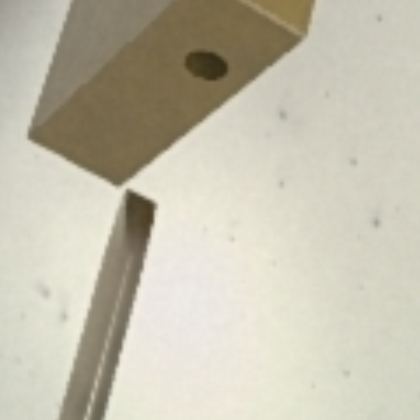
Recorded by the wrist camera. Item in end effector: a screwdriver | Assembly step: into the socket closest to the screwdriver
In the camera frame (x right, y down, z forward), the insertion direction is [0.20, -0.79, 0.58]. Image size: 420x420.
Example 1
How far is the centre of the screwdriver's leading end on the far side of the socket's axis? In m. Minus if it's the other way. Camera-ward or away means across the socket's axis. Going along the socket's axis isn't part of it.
0.0021
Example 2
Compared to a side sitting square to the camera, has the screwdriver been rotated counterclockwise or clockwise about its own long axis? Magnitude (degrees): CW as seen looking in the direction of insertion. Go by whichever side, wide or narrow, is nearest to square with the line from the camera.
Can't tell exactly from this view: somewhere between 39° clockwise and 5° clockwise. A closer look or another angle would help.
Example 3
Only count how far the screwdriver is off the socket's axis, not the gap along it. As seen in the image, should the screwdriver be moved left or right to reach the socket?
Right
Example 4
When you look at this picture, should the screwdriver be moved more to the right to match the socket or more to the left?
right
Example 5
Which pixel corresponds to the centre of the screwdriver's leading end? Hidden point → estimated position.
(140, 196)
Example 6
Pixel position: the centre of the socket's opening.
(206, 65)
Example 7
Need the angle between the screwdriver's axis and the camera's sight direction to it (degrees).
56°
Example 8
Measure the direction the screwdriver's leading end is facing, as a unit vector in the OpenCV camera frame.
[0.20, -0.80, 0.57]
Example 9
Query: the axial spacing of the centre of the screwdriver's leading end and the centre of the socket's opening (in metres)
0.0200 m
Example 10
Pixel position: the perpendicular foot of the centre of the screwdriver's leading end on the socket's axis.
(173, 194)
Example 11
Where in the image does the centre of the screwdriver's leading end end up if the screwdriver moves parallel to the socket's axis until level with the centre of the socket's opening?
(175, 68)
